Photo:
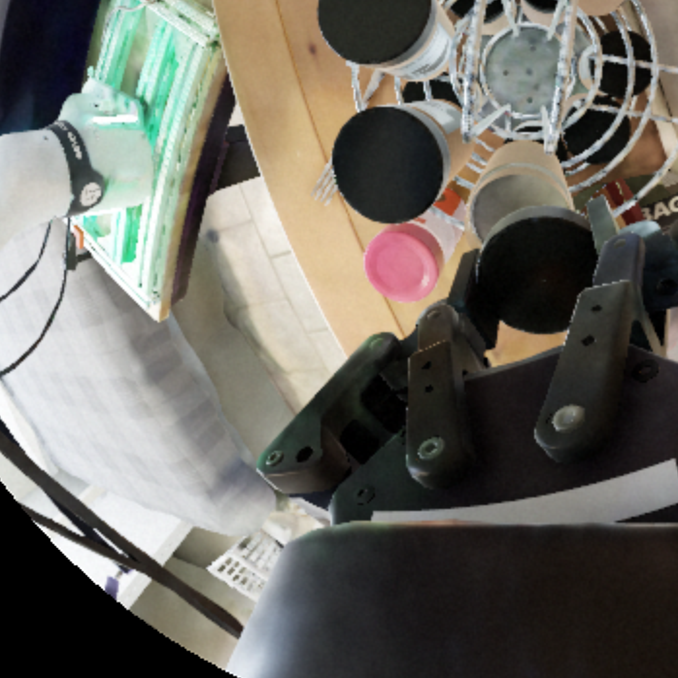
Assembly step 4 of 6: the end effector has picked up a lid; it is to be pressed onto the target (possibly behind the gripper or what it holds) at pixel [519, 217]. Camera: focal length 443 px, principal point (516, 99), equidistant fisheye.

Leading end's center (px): (544, 264)
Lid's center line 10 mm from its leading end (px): (544, 277)
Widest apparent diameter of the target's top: 95 px
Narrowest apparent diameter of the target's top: 89 px
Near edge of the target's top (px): (520, 170)
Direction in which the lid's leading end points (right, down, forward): [0.06, -0.08, 0.99]
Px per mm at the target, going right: 2.5
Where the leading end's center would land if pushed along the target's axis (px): (543, 242)
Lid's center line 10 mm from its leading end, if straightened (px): (544, 276)
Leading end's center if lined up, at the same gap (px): (517, 236)
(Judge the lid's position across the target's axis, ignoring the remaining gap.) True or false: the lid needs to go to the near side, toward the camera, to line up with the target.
True
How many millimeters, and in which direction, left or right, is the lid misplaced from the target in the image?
9.5 mm, right
